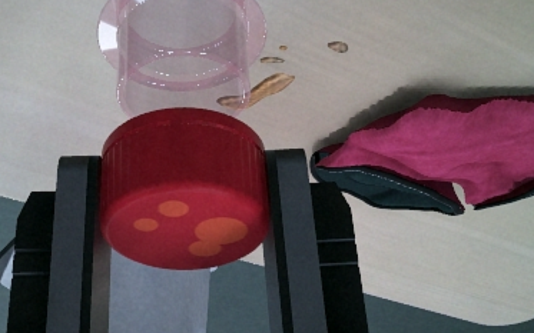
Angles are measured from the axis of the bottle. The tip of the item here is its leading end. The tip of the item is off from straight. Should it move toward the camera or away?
toward

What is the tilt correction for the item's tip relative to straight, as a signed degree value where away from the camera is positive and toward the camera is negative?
-2°

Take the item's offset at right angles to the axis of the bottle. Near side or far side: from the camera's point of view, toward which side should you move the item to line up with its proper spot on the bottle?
Near side
